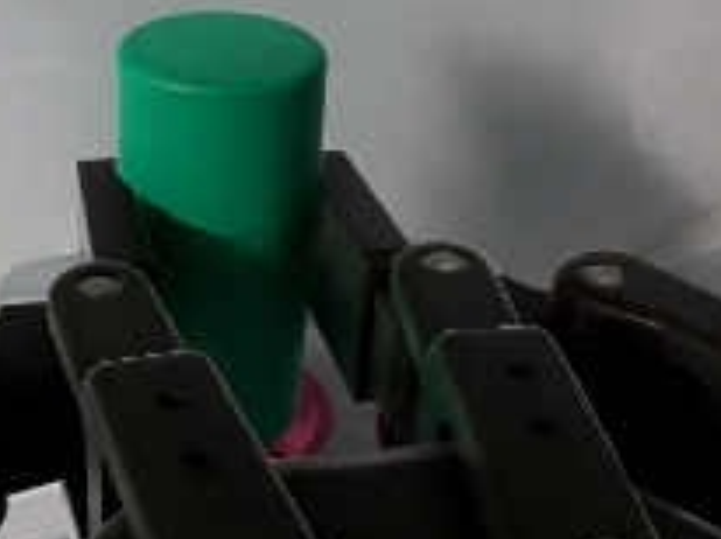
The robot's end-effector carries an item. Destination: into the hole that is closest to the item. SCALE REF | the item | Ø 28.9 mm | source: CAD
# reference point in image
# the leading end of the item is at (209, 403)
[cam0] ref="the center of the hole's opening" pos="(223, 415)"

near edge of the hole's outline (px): (226, 483)
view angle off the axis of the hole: 47°
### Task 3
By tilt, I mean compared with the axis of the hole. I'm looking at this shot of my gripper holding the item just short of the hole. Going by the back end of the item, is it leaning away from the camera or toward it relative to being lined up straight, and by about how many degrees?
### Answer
Away from the camera, 3°
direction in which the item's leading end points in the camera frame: [0.02, 0.88, 0.48]
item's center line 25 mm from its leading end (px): (215, 273)
